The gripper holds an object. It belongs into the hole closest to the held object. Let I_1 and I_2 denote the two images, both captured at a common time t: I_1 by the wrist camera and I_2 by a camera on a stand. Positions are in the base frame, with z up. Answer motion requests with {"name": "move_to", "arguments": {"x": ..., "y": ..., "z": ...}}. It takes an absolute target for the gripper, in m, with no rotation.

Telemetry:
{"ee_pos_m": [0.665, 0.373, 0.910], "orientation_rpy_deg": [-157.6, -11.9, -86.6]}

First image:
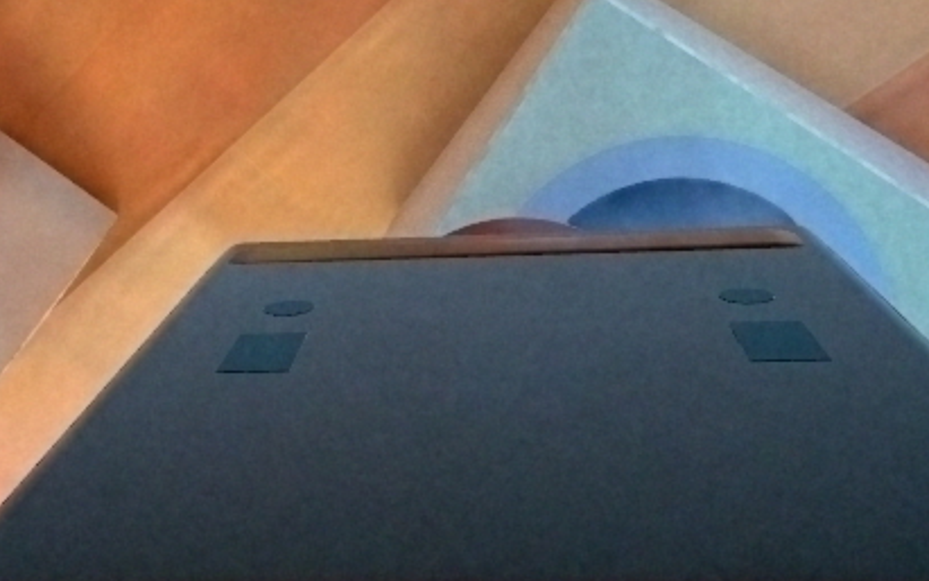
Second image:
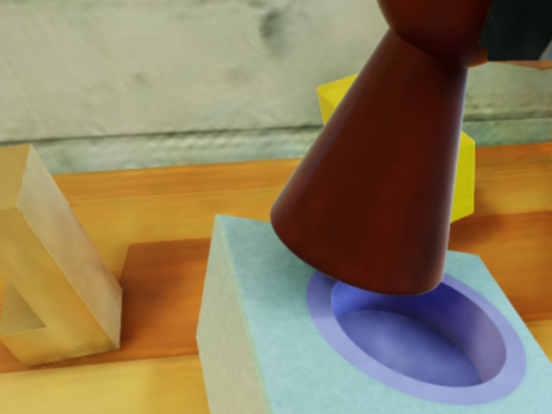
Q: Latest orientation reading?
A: [-157.6, -11.9, -86.6]
